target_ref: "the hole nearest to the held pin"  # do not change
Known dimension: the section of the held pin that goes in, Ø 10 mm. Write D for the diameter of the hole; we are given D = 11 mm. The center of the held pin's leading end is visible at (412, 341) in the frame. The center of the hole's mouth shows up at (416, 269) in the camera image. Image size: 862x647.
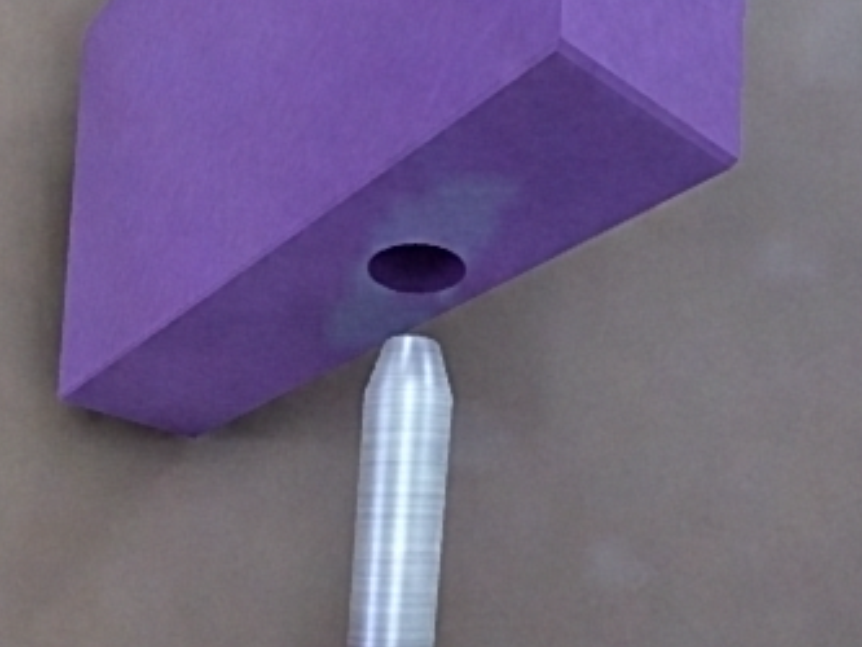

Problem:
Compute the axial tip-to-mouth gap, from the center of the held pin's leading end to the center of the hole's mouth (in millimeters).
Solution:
7 mm
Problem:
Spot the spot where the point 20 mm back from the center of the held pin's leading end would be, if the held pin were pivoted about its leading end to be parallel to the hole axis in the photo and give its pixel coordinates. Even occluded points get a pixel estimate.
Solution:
(402, 515)
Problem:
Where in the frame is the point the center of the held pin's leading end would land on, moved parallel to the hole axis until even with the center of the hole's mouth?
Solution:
(415, 280)
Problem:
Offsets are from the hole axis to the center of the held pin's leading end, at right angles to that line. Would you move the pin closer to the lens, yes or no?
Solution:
Yes
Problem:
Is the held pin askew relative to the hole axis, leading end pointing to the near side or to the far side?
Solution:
near side
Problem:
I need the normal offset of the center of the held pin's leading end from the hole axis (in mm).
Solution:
2 mm
